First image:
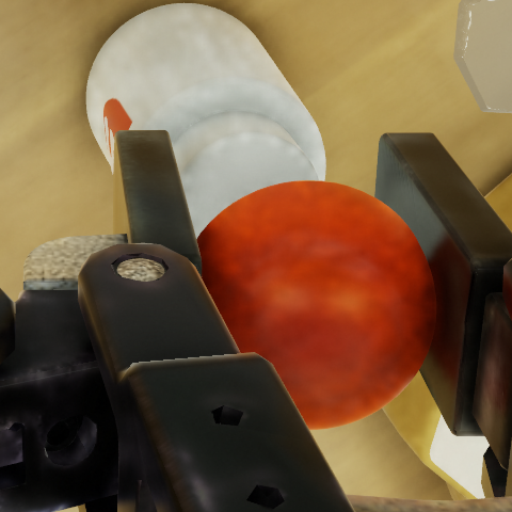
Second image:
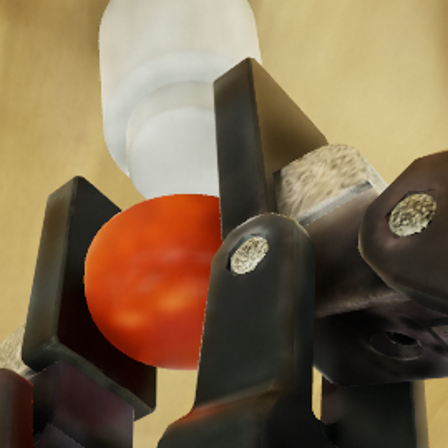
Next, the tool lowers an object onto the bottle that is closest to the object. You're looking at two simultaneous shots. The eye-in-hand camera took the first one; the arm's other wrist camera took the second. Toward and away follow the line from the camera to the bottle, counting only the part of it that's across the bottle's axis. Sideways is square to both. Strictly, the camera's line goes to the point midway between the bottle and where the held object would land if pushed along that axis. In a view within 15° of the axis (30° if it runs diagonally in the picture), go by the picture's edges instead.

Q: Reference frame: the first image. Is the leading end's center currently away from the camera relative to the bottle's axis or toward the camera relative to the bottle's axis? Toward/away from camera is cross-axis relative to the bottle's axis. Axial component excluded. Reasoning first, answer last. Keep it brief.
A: The first image: leading end at [301, 291], bottle at [248, 206]
The second image: leading end at [186, 268], bottle at [189, 163]
Let g be the gap along the axis, d the offset away from the first image's camera, and s the offset to the right in the first image
s ≈ 0.2 mm
In the first image it looks 11.6 mm out along the axis: 0.47 g + 0.88 d = 11.6
In the second image it looks -1.9 mm across the axis (right is positive): 0.91 d + 0.41 s = -1.9
Solving: g = 28.8 mm, d = -2.2 mm
=> Toward

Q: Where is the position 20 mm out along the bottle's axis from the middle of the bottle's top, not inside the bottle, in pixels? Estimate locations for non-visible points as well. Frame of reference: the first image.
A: [287, 271]

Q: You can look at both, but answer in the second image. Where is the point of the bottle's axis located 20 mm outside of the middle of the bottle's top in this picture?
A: [196, 234]

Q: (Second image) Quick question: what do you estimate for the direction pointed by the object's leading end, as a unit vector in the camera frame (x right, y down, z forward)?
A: [0.03, -0.69, 0.73]

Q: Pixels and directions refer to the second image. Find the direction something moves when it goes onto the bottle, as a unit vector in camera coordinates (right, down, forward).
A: [0.00, -0.61, 0.79]

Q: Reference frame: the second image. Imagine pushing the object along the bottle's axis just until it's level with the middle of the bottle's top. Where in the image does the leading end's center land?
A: [178, 159]

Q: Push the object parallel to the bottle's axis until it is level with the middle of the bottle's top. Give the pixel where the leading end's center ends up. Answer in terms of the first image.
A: [241, 194]

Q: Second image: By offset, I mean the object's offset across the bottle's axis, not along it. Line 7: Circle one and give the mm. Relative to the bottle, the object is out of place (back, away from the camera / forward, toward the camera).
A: Forward, toward the camera, 1.0 mm

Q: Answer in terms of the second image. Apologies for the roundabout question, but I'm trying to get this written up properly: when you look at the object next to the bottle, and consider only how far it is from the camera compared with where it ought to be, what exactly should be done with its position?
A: Move it farther from the camera

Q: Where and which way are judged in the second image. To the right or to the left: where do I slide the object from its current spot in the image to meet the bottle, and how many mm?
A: To the right, 1.9 mm

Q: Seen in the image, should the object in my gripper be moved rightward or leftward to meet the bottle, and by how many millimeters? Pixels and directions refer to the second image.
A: Rightward, 1.9 mm
